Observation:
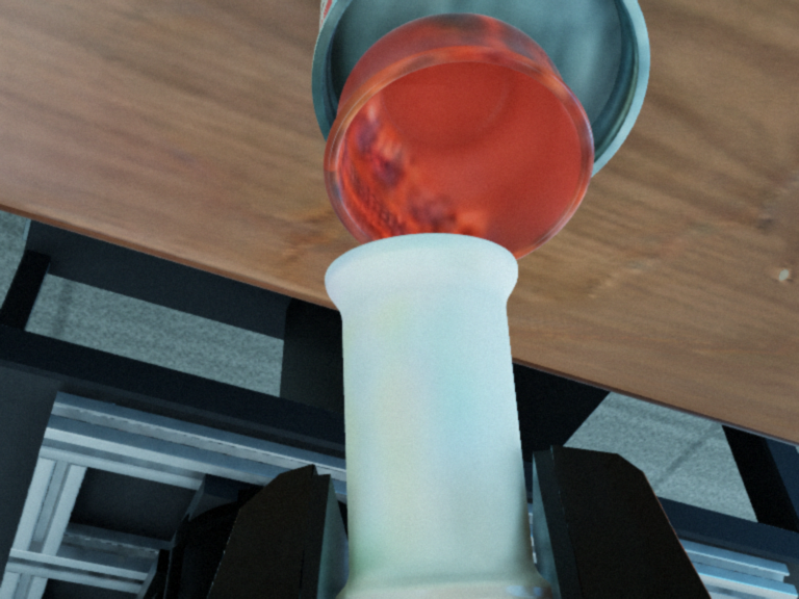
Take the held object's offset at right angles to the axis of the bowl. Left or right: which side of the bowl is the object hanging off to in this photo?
left
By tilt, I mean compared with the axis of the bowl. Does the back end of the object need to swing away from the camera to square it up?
No
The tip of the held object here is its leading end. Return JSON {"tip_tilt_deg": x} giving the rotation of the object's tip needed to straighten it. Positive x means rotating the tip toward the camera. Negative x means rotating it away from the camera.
{"tip_tilt_deg": -26}
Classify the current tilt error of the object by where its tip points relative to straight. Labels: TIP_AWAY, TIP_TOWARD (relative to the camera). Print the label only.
TIP_TOWARD
